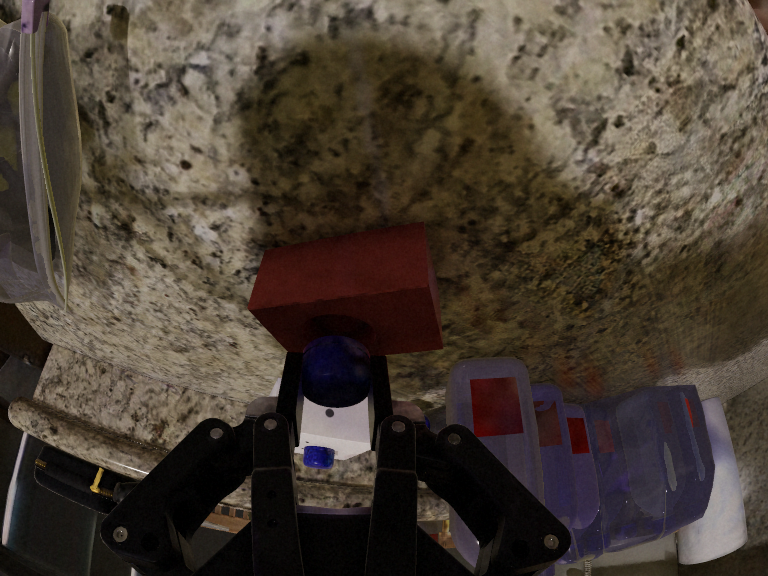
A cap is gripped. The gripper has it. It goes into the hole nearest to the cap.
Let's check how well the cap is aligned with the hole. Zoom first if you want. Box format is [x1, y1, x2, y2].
[290, 300, 420, 430]
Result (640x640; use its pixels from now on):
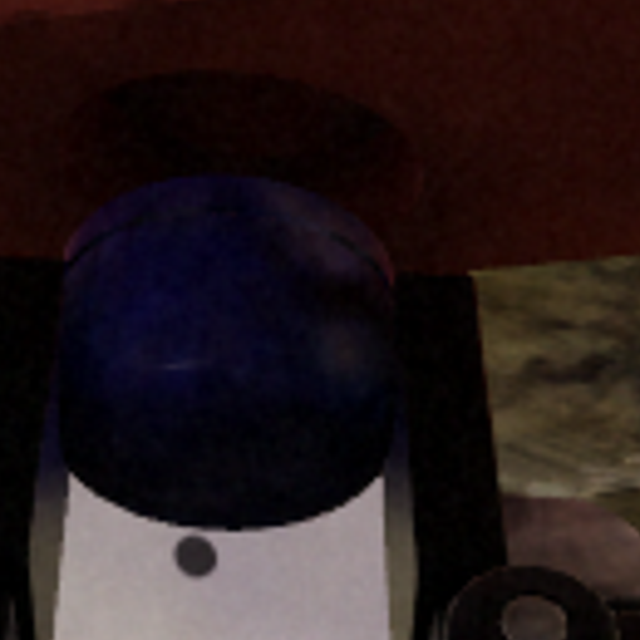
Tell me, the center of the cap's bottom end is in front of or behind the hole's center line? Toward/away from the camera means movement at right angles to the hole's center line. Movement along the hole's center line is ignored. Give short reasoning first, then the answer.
Leading end at [227, 284], hole at [239, 171]
Gap along the axis ≈ 10.1 mm
Pushed straight in, it lands at [237, 189]
Its miss has a component of 18.8 px away from the viewer
Scale that way ≈ 5.21 px/mm
Offset = 18.8 / 5.21 = 3.6 mm
Answer: Behind
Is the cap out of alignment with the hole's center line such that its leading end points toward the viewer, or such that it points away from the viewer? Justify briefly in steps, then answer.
If it were straight, the cap would be seen about 64° from end-on
It's seen about 52° from end-on
Its rear end leans 64 - 52 = 12° toward the viewer, so its leading end points away from the viewer
Answer: Away
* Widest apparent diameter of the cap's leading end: 333 px
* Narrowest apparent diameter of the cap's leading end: 204 px
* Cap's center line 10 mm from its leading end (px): [224, 373]
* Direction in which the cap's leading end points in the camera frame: [-0.06, -0.65, 0.76]
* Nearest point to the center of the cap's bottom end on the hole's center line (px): [229, 267]
